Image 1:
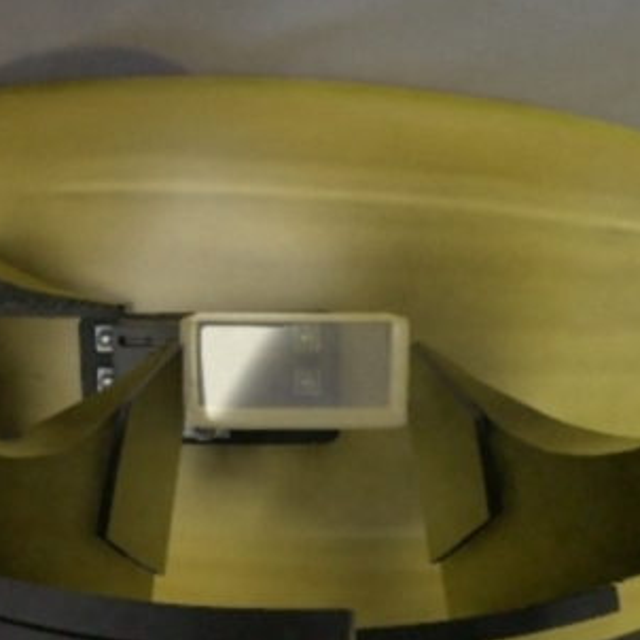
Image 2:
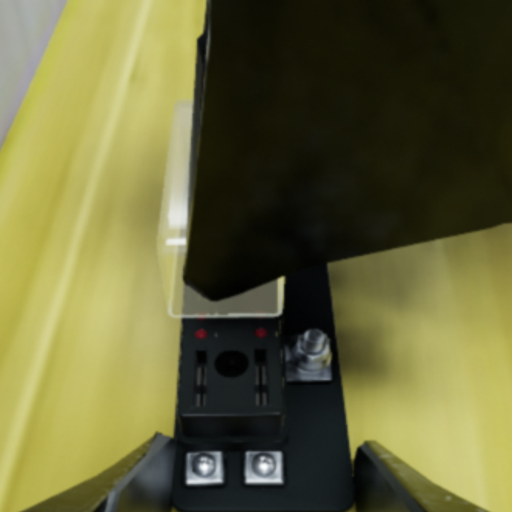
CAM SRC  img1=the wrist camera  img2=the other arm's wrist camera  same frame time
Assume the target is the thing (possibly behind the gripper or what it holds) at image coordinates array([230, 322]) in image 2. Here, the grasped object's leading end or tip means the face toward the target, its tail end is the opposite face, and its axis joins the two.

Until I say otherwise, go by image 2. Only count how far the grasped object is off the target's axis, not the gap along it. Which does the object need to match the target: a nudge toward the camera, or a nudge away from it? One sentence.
It needs a nudge toward the camera.

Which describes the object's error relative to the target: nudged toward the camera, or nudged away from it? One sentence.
It's nudged away from the camera.

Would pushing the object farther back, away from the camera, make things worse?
Yes
